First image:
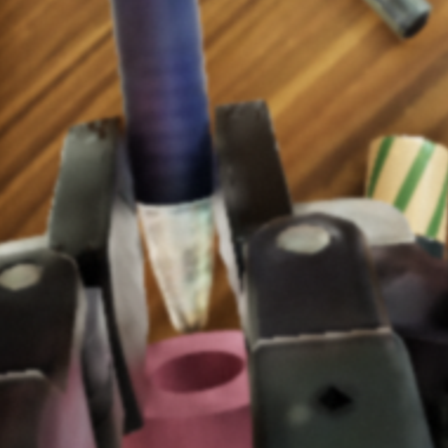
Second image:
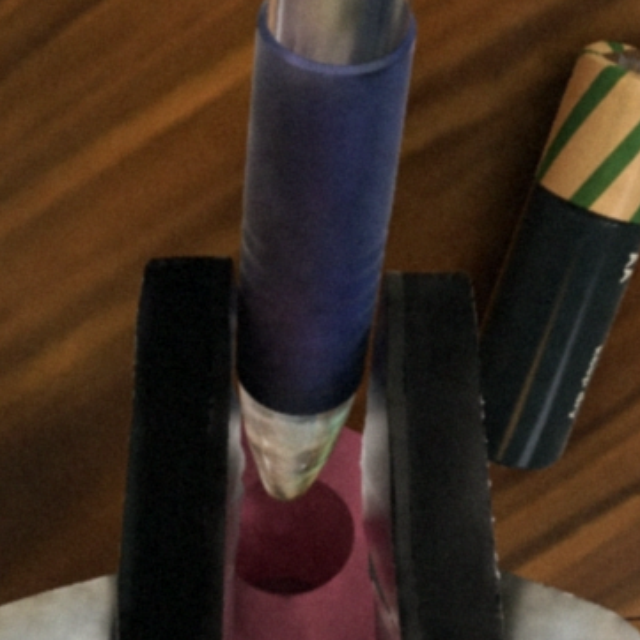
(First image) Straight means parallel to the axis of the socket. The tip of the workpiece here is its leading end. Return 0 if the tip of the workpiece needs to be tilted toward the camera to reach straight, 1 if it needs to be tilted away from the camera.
0

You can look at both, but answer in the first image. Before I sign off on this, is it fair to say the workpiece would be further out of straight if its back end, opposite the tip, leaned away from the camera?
No

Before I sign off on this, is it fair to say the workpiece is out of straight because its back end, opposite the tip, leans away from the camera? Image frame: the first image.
No

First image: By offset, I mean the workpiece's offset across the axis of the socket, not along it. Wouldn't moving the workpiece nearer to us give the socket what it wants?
Yes

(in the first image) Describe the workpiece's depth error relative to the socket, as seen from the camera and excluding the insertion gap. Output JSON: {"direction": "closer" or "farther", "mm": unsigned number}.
{"direction": "farther", "mm": 2}
